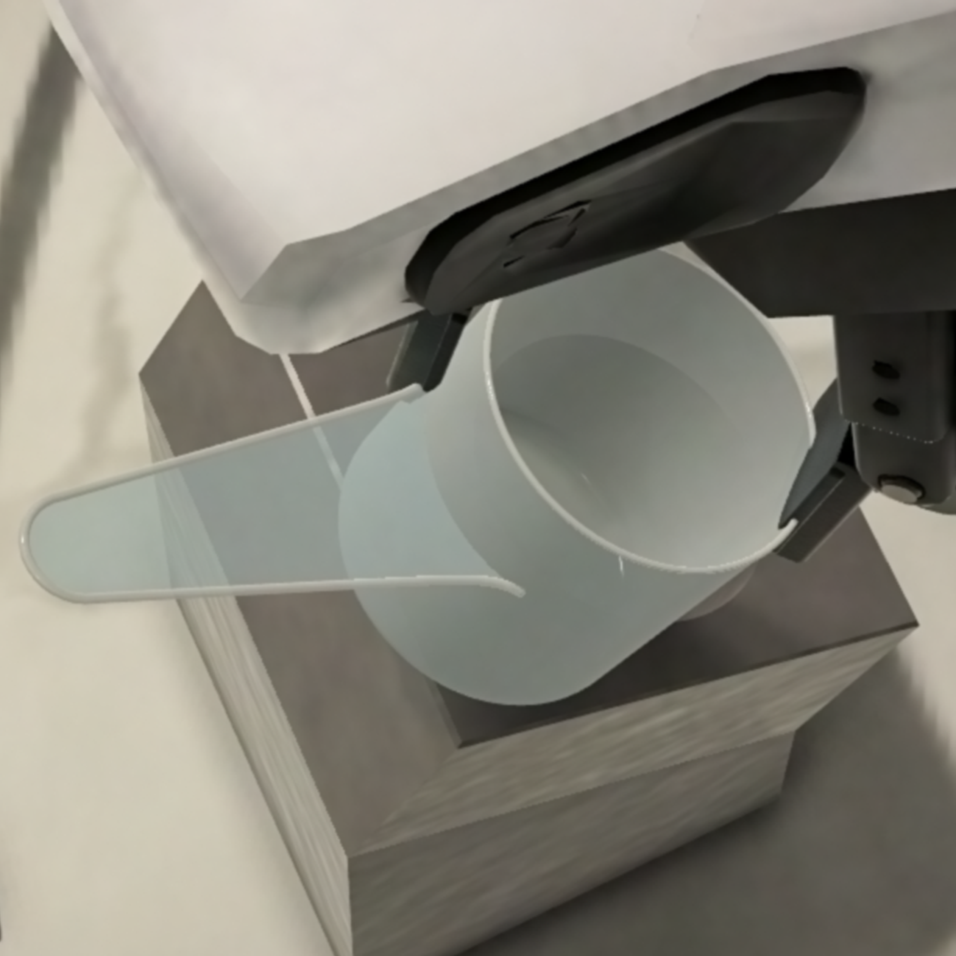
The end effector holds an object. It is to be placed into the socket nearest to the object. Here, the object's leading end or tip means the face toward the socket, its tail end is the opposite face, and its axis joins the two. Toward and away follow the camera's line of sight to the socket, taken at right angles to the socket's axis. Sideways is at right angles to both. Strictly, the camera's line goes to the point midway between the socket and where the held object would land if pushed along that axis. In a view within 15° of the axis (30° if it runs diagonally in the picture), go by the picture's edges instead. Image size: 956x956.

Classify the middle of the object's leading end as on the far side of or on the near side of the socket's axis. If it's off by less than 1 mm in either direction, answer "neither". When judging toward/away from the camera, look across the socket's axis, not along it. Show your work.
Leading end at (482, 557), socket at (622, 475)
Gap along the axis ≈ 7.8 mm
Pushed straight in, it lands at (458, 583)
Its miss has a component of 191.1 px to the near side
Scale that way ≈ 5.41 px/mm
Offset = 191.1 / 5.41 = 35.3 mm
So: near side
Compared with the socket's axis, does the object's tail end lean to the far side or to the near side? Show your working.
If it were straight, the object would be seen about 39° from end-on
It's seen about 38° from end-on
Its tail end leans 39 - 38 = 1° to the near side, so its leading end points to the far side
So: near side
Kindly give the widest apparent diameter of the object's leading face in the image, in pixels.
327 px
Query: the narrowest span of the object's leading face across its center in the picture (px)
258 px
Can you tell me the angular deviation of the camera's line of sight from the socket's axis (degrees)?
42°
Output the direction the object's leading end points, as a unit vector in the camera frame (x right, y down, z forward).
[-0.46, 0.44, 0.77]
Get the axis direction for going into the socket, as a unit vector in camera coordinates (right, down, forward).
[-0.44, 0.49, 0.75]
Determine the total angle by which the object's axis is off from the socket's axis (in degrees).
3°
